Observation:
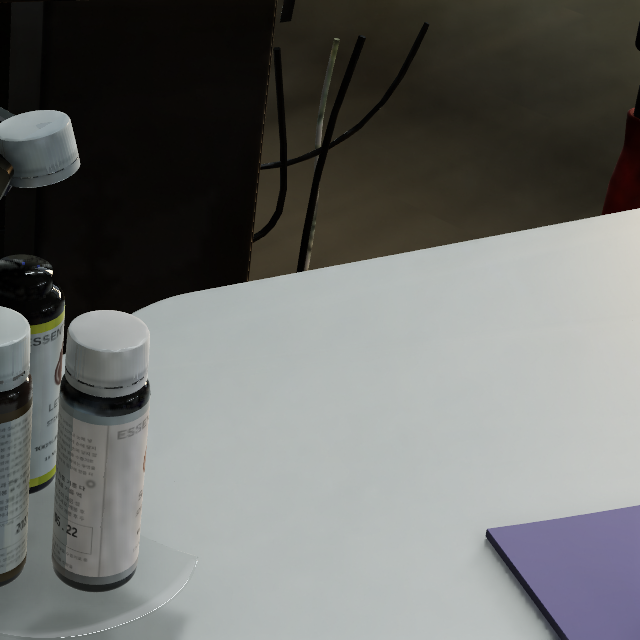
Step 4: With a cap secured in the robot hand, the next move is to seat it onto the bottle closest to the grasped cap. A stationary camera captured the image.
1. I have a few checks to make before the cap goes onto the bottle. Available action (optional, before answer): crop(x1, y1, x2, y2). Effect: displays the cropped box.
crop(0, 100, 280, 380)
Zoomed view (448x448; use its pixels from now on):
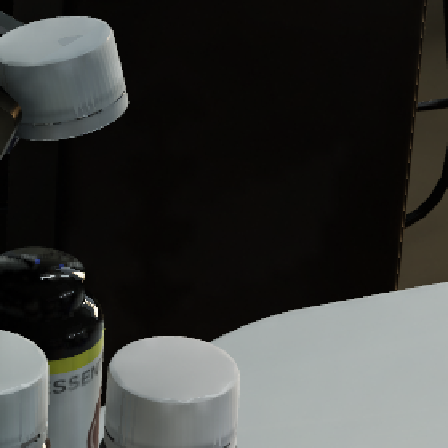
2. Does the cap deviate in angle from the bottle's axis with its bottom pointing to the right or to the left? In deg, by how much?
right, 13°
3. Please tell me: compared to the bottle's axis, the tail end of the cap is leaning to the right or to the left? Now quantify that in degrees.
left, 13°
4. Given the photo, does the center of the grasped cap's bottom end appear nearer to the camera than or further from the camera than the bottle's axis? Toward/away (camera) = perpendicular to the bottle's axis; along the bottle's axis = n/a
further
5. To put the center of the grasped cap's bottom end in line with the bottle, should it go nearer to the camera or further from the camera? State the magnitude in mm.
nearer, 8 mm
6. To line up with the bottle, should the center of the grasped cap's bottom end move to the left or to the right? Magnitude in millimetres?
left, 4 mm
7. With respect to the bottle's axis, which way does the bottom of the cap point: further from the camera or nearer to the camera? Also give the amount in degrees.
nearer, 4°
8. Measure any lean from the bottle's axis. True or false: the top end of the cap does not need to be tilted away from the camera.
True
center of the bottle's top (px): (37, 270)
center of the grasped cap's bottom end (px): (66, 113)
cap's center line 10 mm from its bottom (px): (54, 60)
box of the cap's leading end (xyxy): [4, 87, 128, 141]
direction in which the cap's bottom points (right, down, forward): [0.13, 0.87, 0.47]
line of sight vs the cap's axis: 67°
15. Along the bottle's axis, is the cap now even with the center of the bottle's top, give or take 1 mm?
no
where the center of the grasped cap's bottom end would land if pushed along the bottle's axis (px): (61, 246)
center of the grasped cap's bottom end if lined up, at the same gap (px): (42, 135)
